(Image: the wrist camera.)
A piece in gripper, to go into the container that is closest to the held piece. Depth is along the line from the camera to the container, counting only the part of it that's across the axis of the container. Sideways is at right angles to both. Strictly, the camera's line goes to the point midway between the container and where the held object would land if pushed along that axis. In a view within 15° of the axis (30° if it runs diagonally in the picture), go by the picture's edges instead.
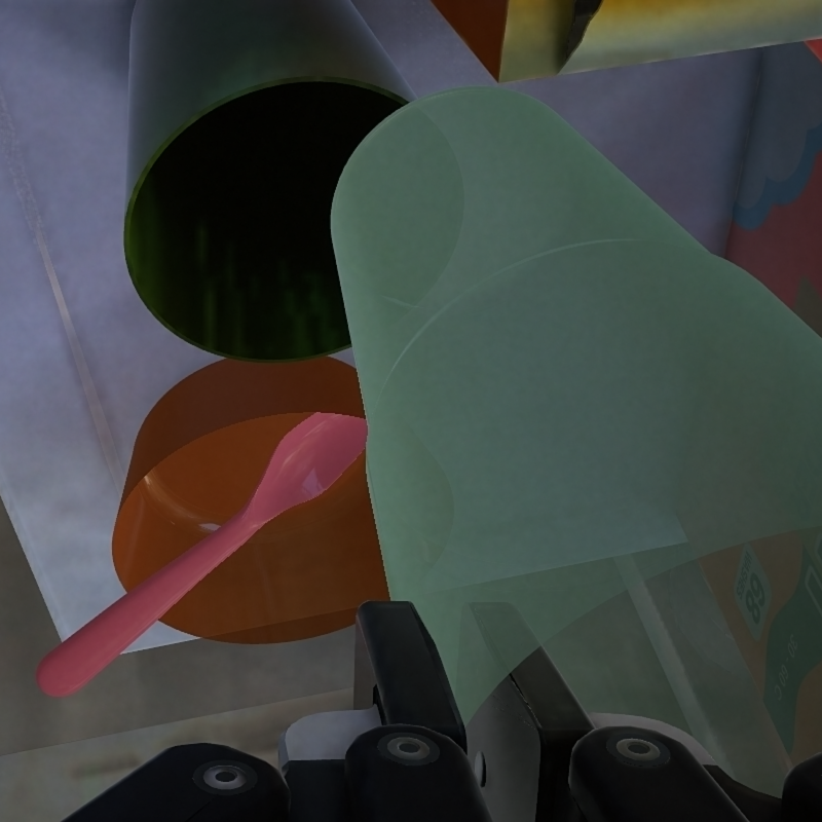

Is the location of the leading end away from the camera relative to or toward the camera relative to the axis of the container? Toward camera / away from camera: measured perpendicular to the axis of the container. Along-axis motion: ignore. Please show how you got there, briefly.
Leading end at (455, 203), container at (294, 232)
Gap along the axis ≈ 16.6 mm
Pushed straight in, it lands at (435, 160)
Its miss has a component of 15.9 px toward the camera
Scale that way ≈ 3.65 px/mm
Offset = 15.9 / 3.65 = 4.4 mm
=> toward
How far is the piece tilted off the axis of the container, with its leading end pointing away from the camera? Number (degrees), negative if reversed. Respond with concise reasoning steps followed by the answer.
If it were straight, the piece would be seen about 38° from end-on
It's seen about 31° from end-on
Its tail end leans 38 - 31 = 7° toward the camera, so its leading end points away from the camera
=> 7
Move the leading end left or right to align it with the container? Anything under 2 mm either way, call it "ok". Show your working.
Leading end at (455, 203), container at (294, 232)
Gap along the axis ≈ 16.6 mm
Pushed straight in, it lands at (435, 160)
Its miss has a component of 157.3 px right
Scale that way ≈ 4.59 px/mm
Offset = 157.3 / 4.59 = 34.3 mm
=> left
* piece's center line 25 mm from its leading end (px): (487, 262)
